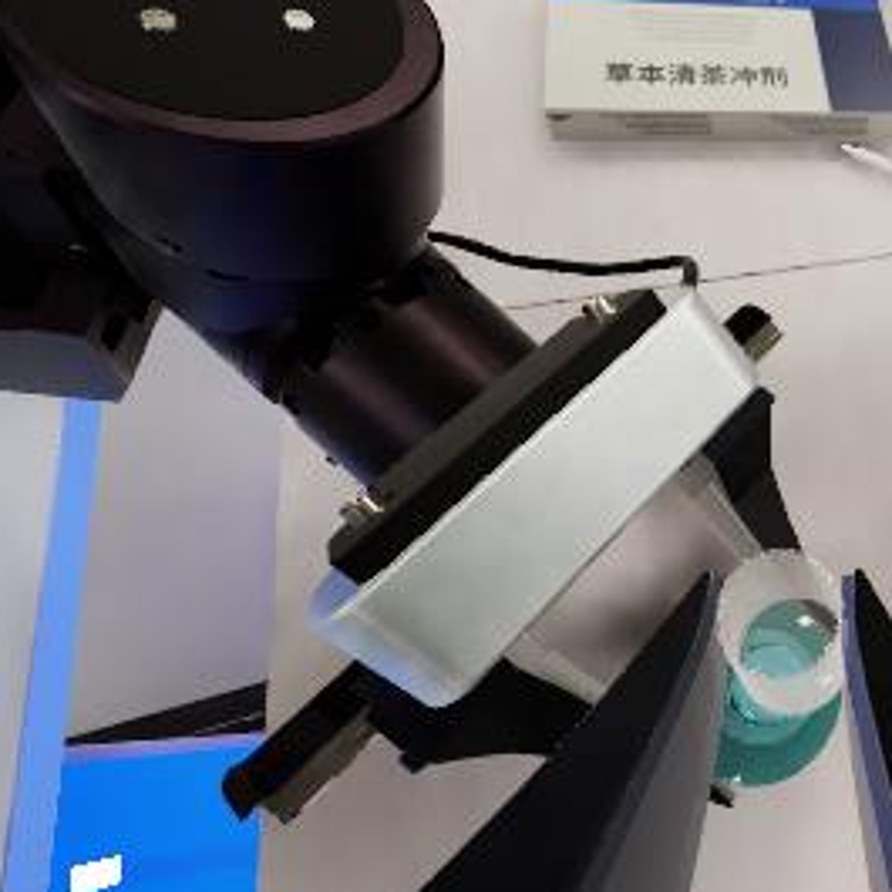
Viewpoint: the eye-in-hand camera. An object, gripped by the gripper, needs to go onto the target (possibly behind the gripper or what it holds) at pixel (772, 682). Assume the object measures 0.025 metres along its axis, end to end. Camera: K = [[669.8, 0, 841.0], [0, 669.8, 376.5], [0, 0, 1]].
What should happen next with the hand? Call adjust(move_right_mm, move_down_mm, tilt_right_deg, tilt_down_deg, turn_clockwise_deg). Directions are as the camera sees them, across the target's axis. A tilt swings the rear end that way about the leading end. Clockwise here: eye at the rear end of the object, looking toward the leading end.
adjust(-2.0, 4.4, 11, 10, 0)
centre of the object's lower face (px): (794, 651)
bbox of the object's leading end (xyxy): [737, 594, 851, 715]
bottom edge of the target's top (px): (770, 721)
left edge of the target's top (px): (736, 682)
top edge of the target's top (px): (773, 644)
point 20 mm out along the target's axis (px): (779, 679)
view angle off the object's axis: 14 degrees
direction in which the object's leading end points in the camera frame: [0.03, 0.58, 0.81]
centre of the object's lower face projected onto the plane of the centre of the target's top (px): (782, 659)
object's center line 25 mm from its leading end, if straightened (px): (810, 641)
